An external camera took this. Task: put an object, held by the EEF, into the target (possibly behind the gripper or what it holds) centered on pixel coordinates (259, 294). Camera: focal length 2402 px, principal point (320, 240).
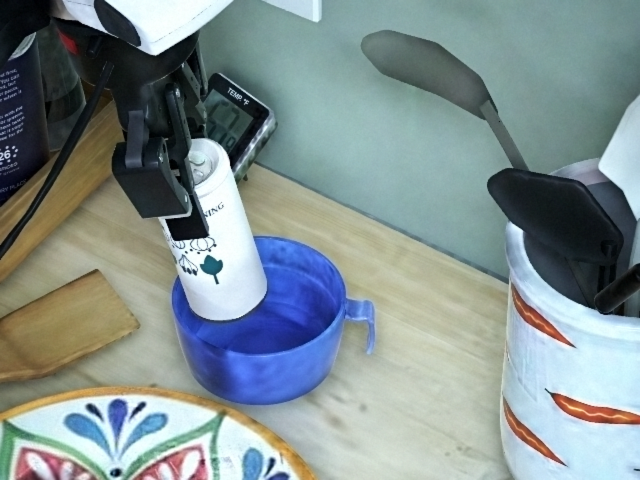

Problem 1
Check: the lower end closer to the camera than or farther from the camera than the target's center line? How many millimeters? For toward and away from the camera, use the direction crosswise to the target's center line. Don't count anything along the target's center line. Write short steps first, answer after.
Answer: Lower end at (228, 293), target at (259, 294)
Gap along the axis ≈ 15.9 mm
Pushed straight in, it lands at (229, 312)
Its miss has a component of 16.4 px closer to the camera
Scale that way ≈ 1.13 px/mm
Offset = 16.4 / 1.13 = 14.5 mm
So: closer, 14.5 mm

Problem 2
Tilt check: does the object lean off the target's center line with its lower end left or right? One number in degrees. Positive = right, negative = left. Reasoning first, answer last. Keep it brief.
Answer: Lower end at (228, 293)
50 mm back along its center line: (209, 237)
If it were straight, that would be at (225, 233)
The difference has a component of 15.9 px left
At about 1.68 px/mm, that's 15.9 / 1.68 = 9.5 mm
Its top leans asin(9.5 / 50) = 11° that way, so its lower end points right
So: 11

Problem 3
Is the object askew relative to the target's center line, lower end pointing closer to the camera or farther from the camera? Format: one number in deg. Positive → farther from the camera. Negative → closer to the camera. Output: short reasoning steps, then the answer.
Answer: Lower end at (228, 293)
50 mm back along its center line: (209, 237)
If it were straight, that would be at (225, 233)
The difference has a component of 2.2 px closer to the camera
At about 1.13 px/mm, that's 2.2 / 1.13 = 1.9 mm
Its top leans asin(1.9 / 50) = 2° that way, so its lower end points farther from the camera
So: 2

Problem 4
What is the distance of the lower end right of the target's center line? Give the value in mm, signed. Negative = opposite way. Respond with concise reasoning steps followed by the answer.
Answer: Lower end at (228, 293), target at (259, 294)
Gap along the axis ≈ 15.9 mm
Pushed straight in, it lands at (229, 312)
Its miss has a component of 30.5 px left
Scale that way ≈ 1.62 px/mm
Offset = 30.5 / 1.62 = 18.8 mm
So: -18.8
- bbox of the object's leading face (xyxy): [188, 263, 268, 324]
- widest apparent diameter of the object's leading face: 82 px
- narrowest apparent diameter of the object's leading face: 57 px
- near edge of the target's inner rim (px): (262, 354)
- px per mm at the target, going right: 1.6
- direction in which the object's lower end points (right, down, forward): [0.20, 0.69, 0.70]
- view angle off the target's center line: 46°
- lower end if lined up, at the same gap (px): (258, 275)
